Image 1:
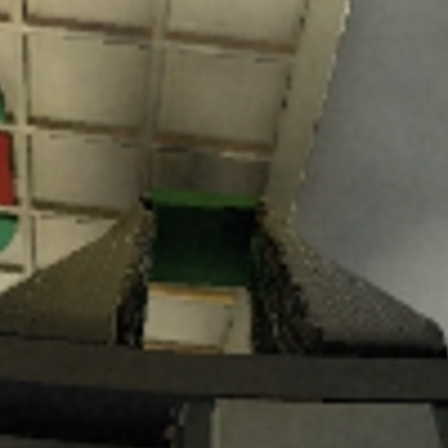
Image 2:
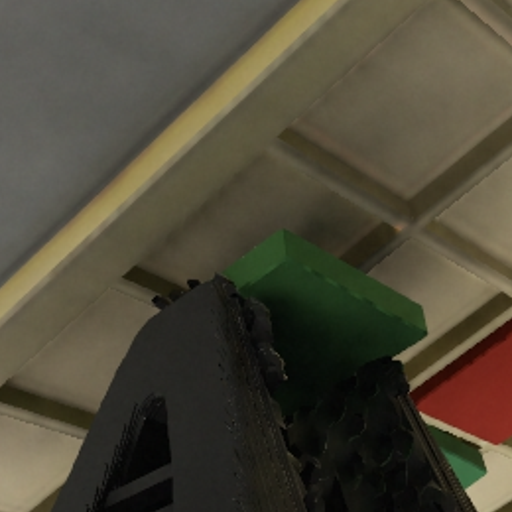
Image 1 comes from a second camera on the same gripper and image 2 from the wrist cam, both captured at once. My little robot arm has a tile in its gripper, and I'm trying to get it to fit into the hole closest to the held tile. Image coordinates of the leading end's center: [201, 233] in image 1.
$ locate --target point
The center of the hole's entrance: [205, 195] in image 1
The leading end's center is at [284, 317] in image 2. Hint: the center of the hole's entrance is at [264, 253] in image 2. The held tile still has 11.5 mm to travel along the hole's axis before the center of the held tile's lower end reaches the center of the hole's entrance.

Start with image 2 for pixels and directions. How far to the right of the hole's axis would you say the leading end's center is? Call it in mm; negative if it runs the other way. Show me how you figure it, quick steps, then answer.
Leading end at [284, 317], hole at [264, 253]
Gap along the axis ≈ 11.5 mm
Pushed straight in, it lands at [265, 252]
Its miss has a component of 1.8 px right
Scale that way ≈ 7.35 px/mm
Offset = 1.8 / 7.35 = 0.2 mm
Answer: 0.2
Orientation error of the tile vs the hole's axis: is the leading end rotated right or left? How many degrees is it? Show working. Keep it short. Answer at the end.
Leading end at [284, 317]
10 mm back along its center line: [291, 383]
If it were straight, that would be at [302, 380]
The difference has a component of 11.2 px left
At about 8.17 px/mm, that's 11.2 / 8.17 = 1.4 mm
Its back end leans asin(1.4 / 10) = 8° that way, so its leading end points right
Answer: 8 degrees right
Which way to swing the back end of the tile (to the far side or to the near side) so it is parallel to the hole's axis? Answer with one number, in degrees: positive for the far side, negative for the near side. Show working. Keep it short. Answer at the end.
If it were straight, the tile would be seen about 52° from end-on
It's seen about 54° from end-on
Its back end leans 54 - 52 = 2° to the far side, so its leading end points to the near side
Answer: -2
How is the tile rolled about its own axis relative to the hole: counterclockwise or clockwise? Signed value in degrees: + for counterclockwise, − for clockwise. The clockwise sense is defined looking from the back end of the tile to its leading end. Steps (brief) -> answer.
Across its leading end, its midline runs from [217, 363] to [357, 267]
Matched to the hole, that would run from [215, 362] to [359, 268]
So it's rolled about 1° counterclockwise
Answer: 1
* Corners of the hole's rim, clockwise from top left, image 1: [152, 148], [271, 163], [254, 238], [145, 224]
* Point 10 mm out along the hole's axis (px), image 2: [280, 309]
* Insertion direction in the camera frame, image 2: [-0.24, -0.69, 0.69]
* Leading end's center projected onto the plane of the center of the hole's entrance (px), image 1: [205, 196]
